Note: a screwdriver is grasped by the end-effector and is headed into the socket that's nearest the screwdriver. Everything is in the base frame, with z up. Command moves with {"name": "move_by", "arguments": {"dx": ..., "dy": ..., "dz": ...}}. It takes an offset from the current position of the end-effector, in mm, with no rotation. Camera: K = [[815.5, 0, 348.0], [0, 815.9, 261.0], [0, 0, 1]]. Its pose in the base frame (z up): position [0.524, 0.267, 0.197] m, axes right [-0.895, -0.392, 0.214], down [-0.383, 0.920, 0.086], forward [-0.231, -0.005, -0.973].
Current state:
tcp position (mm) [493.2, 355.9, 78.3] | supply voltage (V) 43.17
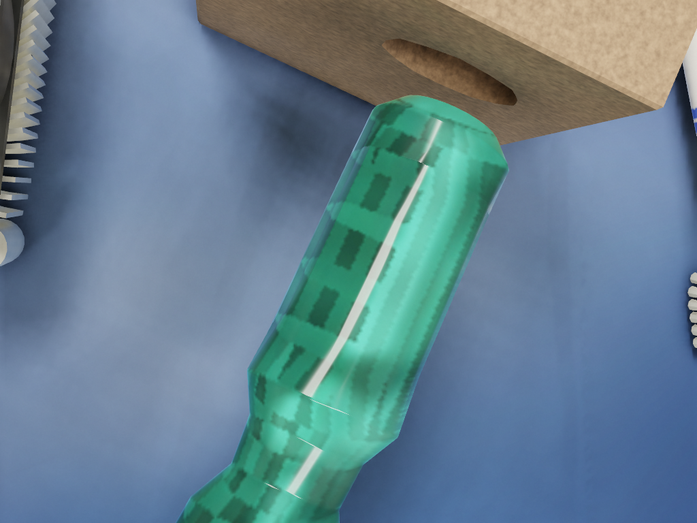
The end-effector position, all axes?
[493.2, 355.9, 78.3]
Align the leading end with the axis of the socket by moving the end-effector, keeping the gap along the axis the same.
{"name": "move_by", "arguments": {"dx": 0.6, "dy": 0.0, "dz": -8.6}}
